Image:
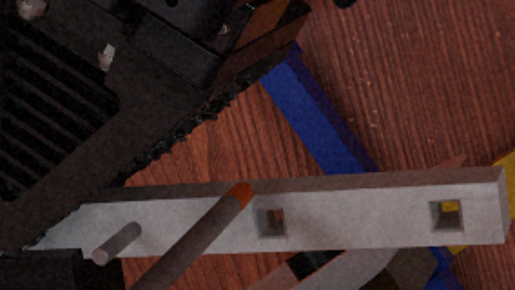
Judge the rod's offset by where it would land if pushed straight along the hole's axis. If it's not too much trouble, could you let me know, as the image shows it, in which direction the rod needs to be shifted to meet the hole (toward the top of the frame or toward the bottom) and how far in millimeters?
Toward the bottom of the frame, 8.2 mm

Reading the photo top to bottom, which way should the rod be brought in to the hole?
Toward the bottom

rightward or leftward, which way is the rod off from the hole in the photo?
leftward
